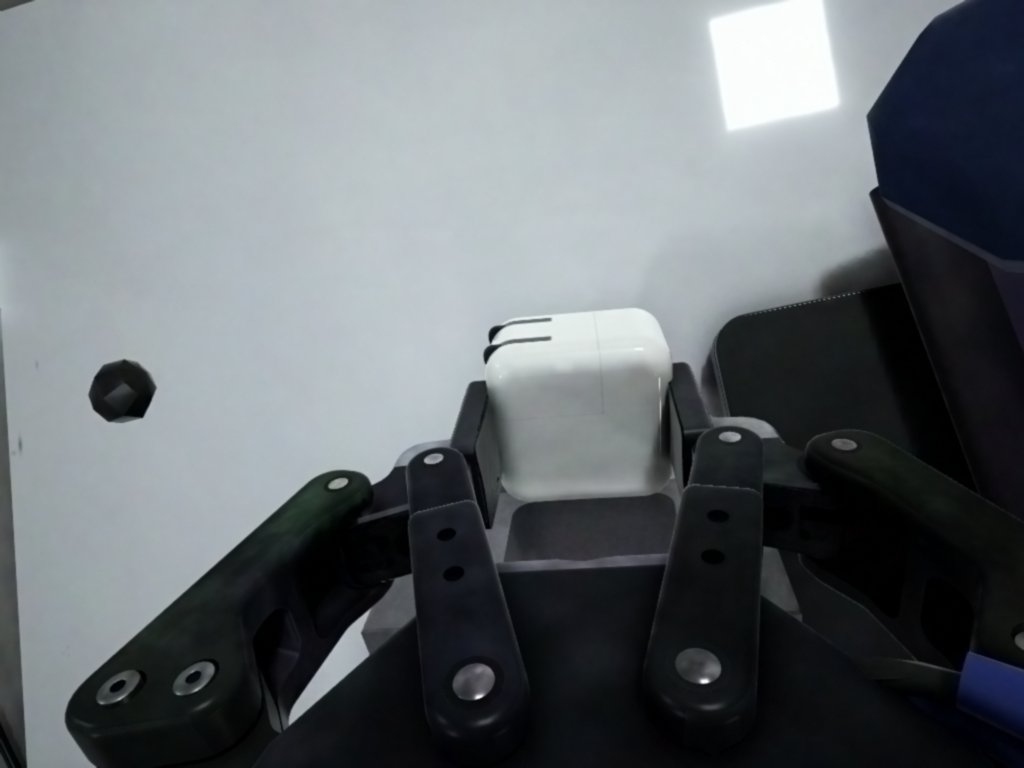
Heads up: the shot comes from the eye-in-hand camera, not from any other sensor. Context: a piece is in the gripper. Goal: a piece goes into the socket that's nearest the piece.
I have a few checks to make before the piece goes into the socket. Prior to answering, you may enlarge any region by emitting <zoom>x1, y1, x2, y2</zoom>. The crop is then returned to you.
<zoom>390, 310, 730, 650</zoom>
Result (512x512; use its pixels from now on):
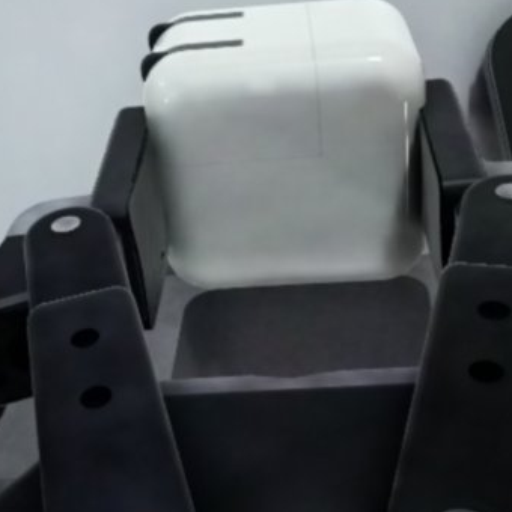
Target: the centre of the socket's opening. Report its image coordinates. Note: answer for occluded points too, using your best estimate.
(302, 333)
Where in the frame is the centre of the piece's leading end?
(294, 249)
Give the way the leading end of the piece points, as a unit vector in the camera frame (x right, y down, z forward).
[0.12, 0.89, 0.45]
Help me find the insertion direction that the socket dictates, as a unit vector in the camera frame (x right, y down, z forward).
[0.19, 0.89, 0.42]
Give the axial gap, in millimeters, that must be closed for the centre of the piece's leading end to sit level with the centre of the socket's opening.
12.4 mm
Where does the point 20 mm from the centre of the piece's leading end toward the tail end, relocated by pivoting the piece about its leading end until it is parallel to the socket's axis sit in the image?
(279, 156)
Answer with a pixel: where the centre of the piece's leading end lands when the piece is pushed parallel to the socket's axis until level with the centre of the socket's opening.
(303, 302)
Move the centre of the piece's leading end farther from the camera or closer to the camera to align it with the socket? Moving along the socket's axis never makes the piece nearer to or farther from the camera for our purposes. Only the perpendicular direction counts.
closer
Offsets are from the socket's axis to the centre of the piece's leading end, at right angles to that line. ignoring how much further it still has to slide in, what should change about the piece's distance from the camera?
make it closer
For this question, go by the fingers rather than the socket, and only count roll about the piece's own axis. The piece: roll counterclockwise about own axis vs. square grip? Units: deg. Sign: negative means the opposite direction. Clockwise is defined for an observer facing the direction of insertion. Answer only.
+1
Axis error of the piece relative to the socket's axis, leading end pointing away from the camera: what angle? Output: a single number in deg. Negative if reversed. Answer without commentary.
+1
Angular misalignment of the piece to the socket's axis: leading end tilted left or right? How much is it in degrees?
4° left
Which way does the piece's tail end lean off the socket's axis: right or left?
right
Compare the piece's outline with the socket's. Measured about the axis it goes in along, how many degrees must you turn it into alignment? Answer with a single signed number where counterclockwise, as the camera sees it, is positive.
-3 degrees
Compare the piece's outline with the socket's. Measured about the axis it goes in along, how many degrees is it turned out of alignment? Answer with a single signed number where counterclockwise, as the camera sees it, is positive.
+3 degrees
